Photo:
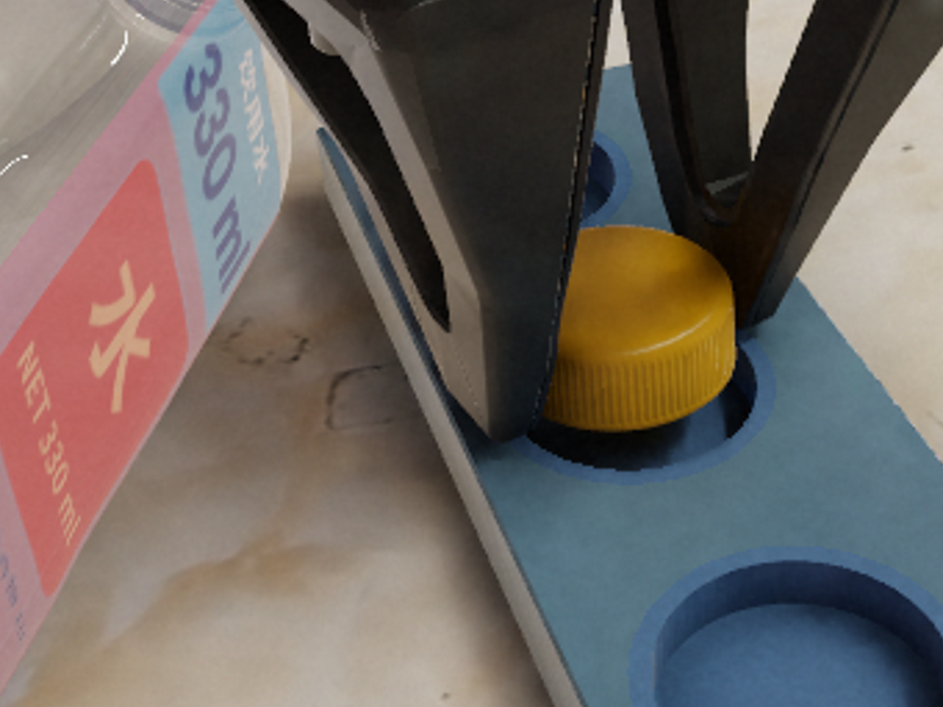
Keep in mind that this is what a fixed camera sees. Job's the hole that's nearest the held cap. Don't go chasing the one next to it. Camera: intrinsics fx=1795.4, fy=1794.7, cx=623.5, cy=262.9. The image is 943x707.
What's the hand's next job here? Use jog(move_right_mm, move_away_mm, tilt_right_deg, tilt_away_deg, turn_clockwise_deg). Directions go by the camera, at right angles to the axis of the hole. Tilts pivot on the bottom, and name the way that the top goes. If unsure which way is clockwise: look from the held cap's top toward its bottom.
jog(1.6, -3.8, 1, -3, 0)

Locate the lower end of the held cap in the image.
[616, 357]

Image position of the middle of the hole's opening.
[630, 383]

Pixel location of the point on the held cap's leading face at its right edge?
[735, 353]

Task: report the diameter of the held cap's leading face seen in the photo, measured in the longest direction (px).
237

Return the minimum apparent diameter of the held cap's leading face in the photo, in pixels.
142

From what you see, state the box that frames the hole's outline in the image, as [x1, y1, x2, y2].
[504, 306, 756, 469]

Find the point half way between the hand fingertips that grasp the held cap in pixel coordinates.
[614, 336]

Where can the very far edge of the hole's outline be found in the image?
[628, 305]

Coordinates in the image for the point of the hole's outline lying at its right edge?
[756, 380]

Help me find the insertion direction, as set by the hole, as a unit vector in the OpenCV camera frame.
[0.02, 0.80, 0.59]

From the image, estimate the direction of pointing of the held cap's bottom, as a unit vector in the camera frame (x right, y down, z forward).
[0.03, 0.83, 0.56]

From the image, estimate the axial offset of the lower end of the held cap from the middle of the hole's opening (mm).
1.2

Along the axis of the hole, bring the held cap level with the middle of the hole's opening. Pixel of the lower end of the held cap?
[617, 364]
